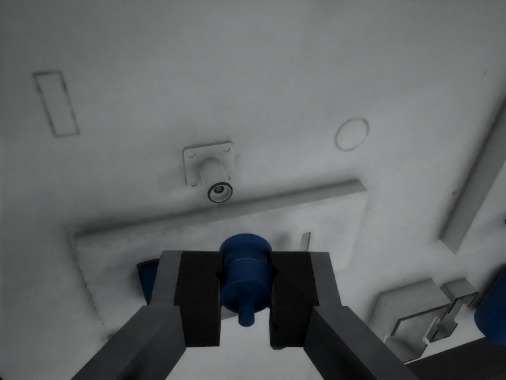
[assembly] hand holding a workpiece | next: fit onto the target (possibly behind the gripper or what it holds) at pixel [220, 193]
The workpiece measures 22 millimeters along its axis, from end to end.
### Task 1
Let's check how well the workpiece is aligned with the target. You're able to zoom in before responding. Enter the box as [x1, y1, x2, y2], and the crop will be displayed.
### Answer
[110, 150, 340, 380]
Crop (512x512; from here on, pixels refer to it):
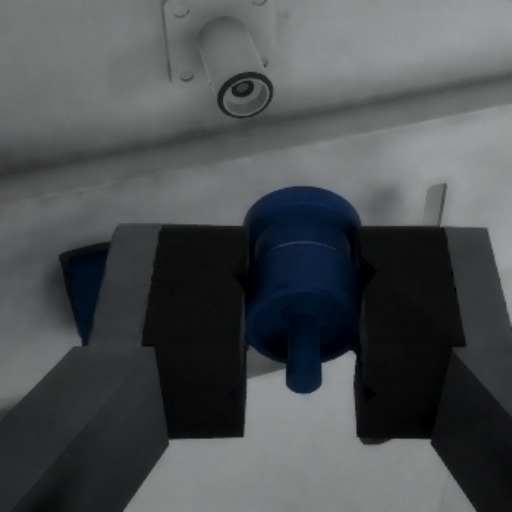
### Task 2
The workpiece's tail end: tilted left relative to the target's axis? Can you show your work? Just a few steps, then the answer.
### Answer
Leading end at (302, 228)
20 mm back along its center line: (303, 365)
If it were straight, that would be at (358, 366)
The difference has a component of 50.4 px left
At about 9.69 px/mm, that's 50.4 / 9.69 = 5.2 mm
Its tail end leans asin(5.2 / 20) = 15° that way, so its leading end points right
Answer: Yes
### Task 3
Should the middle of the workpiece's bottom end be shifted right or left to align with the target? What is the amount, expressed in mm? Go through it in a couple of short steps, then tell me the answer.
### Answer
Leading end at (302, 228), target at (246, 97)
Gap along the axis ≈ 26.3 mm
Pushed straight on, it lands at (248, 97)
Its miss has a component of 2.5 px right
Scale that way ≈ 6.9 px/mm
Offset = 2.5 / 6.9 = 0.4 mm
Answer: 0.4 mm left
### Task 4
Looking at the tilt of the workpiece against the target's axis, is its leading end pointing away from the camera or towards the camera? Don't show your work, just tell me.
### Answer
Away
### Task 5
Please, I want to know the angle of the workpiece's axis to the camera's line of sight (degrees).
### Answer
44
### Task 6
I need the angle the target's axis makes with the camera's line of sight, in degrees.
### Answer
41
